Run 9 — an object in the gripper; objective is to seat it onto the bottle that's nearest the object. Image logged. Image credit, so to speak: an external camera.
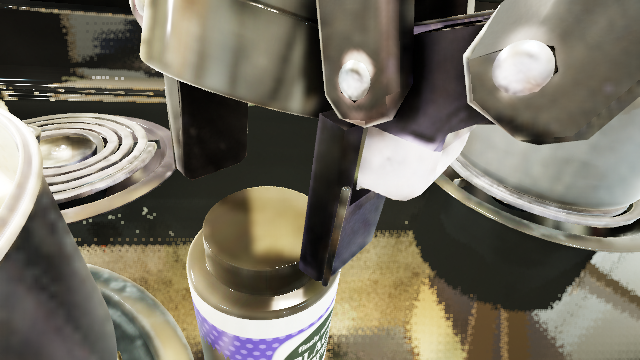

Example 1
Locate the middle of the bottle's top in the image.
(267, 220)
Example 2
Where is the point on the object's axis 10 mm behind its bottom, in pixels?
(269, 37)
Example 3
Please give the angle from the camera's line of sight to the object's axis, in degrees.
82.9°
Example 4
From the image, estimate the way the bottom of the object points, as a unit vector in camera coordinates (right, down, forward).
[-0.29, 0.90, 0.33]
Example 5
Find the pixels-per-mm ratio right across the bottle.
3.7
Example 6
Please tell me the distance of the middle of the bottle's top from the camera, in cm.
9.2 cm
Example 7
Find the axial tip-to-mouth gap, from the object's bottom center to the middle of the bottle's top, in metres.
0.0377 m
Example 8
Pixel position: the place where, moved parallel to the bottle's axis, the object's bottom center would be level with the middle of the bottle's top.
(259, 222)
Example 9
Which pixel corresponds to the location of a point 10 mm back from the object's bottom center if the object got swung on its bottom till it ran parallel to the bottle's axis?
(258, 36)
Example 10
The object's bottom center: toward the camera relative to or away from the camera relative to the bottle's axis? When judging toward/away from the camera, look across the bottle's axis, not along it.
toward
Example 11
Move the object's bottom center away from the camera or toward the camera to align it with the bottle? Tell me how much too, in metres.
away, 0.0008 m
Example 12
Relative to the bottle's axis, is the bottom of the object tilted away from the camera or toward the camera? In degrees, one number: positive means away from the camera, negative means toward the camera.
-11.4
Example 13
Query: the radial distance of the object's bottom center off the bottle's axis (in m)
0.0021 m
